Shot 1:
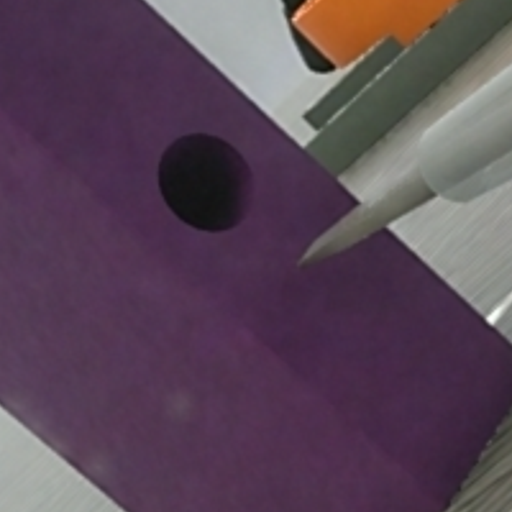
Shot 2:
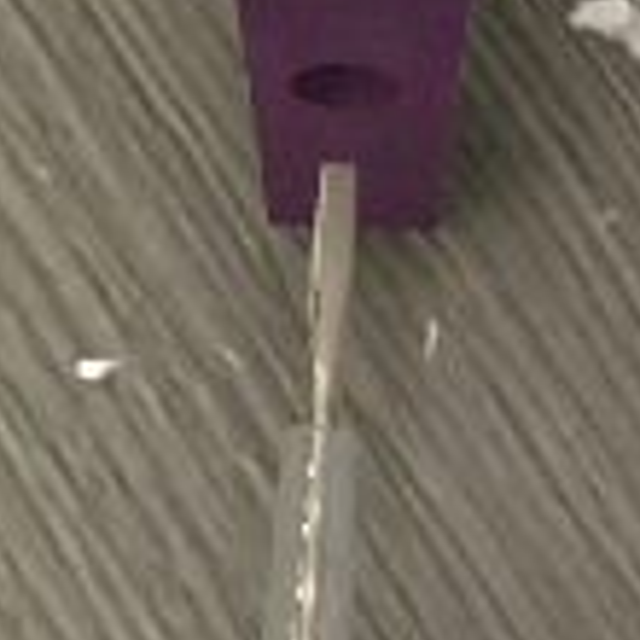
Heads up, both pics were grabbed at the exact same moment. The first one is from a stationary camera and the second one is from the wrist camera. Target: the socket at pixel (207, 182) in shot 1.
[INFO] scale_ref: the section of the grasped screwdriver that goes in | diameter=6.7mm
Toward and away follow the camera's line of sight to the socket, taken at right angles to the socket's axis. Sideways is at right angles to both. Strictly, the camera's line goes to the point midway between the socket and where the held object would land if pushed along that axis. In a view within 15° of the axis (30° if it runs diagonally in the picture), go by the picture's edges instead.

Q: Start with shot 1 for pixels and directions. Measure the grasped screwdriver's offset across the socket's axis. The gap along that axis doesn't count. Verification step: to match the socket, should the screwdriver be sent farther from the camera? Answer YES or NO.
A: NO

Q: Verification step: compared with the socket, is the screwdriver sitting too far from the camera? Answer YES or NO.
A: YES

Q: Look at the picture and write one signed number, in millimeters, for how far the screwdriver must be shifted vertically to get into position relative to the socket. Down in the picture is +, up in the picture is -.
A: -10 mm

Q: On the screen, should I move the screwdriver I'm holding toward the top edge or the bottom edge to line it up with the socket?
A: top

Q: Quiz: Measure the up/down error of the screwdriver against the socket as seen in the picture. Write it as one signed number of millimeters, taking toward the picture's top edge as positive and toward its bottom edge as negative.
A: -10 mm
